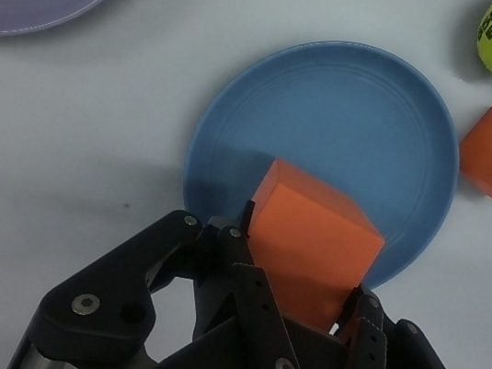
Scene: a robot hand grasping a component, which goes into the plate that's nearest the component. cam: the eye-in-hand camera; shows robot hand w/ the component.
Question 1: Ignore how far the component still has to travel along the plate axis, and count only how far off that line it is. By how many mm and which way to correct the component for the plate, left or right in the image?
32.4 mm right
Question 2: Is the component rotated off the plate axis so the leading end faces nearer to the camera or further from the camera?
further
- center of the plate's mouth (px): (331, 189)
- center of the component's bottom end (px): (292, 217)
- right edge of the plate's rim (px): (454, 139)
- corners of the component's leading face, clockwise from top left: (277, 155), (352, 198), (306, 275), (229, 236)
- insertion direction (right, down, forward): [-0.17, -0.27, 0.95]
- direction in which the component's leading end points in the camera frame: [-0.12, -0.12, 0.99]
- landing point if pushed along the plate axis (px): (290, 209)
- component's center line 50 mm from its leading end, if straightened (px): (303, 268)
